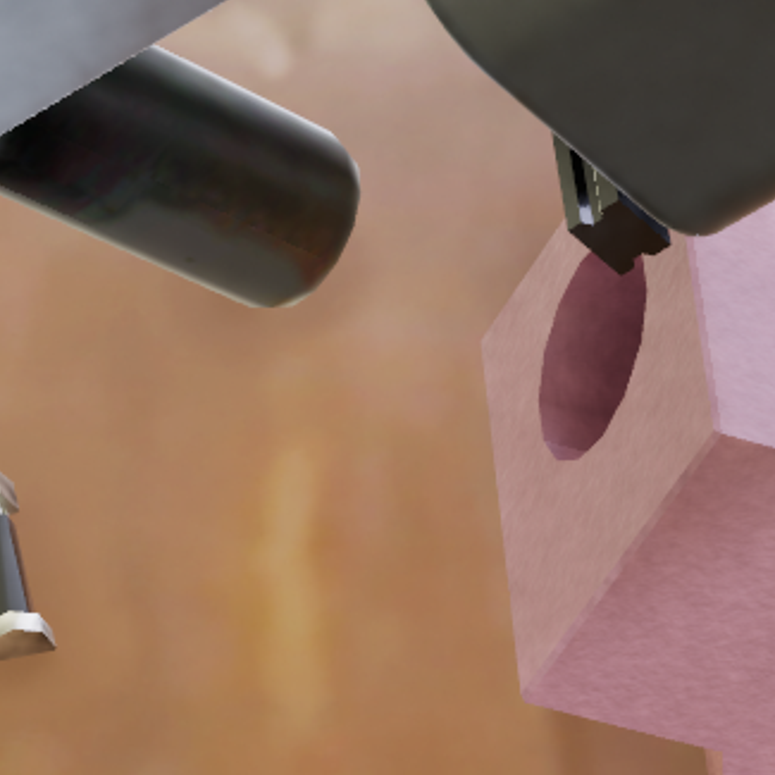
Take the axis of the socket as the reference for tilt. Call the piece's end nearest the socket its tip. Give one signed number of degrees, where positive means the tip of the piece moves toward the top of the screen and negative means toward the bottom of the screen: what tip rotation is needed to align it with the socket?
7
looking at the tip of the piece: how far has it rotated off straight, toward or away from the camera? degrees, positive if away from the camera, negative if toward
+8°
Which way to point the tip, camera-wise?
Toward the camera.
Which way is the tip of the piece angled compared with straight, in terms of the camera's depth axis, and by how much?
Away from the camera, 8°
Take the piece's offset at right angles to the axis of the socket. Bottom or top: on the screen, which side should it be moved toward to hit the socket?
bottom
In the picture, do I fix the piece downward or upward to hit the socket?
Fix it downward in the picture.
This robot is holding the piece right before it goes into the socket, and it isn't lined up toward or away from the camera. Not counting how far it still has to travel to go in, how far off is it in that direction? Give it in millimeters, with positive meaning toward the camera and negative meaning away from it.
+8 mm
